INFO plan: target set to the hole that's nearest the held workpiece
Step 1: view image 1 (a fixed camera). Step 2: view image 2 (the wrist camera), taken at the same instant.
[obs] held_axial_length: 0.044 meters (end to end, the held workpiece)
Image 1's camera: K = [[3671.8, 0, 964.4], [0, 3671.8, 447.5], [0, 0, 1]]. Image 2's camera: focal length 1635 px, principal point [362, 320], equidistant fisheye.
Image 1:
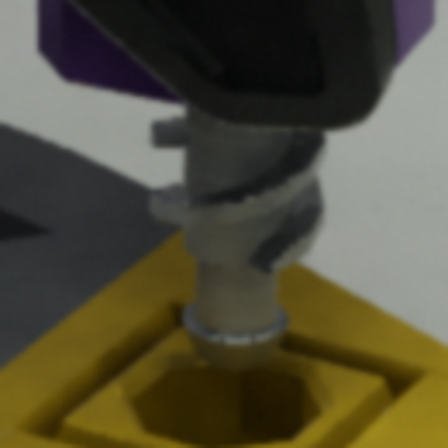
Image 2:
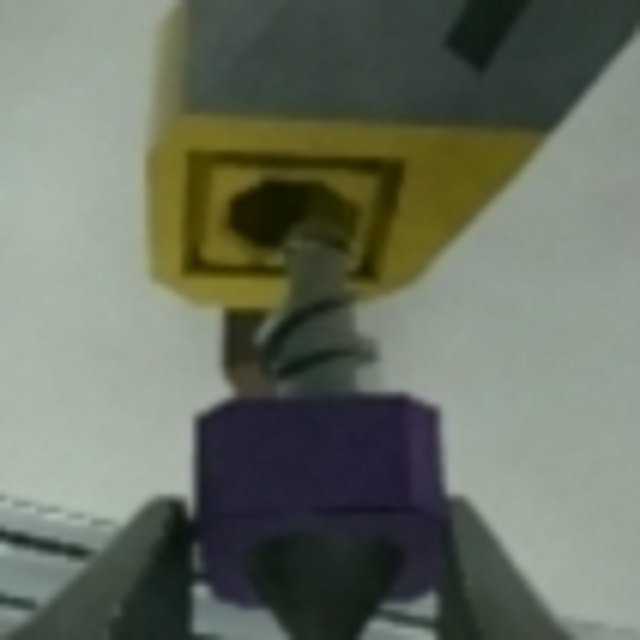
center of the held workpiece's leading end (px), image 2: [316, 233]
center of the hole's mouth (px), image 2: [288, 221]
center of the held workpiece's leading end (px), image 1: [234, 354]
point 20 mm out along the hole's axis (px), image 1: [224, 128]
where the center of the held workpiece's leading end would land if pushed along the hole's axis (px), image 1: [235, 377]
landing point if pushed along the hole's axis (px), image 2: [315, 217]

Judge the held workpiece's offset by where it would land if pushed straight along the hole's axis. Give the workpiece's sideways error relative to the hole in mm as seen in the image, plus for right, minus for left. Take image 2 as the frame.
+2.7 mm

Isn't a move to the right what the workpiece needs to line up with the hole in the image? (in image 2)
No
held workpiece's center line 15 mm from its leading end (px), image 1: [238, 155]
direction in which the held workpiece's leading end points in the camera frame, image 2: [-0.03, -0.85, 0.52]
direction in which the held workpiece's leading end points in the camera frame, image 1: [-0.12, 0.85, 0.51]
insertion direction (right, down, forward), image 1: [-0.09, 0.86, 0.50]

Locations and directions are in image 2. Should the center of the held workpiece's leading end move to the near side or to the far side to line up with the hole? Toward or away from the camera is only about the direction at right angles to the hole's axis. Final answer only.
far side

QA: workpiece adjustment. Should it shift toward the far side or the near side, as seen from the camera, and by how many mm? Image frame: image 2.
Far side, 0.6 mm
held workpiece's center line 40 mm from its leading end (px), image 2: [324, 627]
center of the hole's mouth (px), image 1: [226, 397]

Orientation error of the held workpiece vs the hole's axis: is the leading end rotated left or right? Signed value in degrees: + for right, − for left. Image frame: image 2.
0

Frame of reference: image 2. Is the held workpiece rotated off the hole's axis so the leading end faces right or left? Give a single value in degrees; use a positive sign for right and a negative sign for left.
0

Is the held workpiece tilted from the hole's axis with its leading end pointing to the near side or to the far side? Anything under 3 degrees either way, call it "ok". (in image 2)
ok
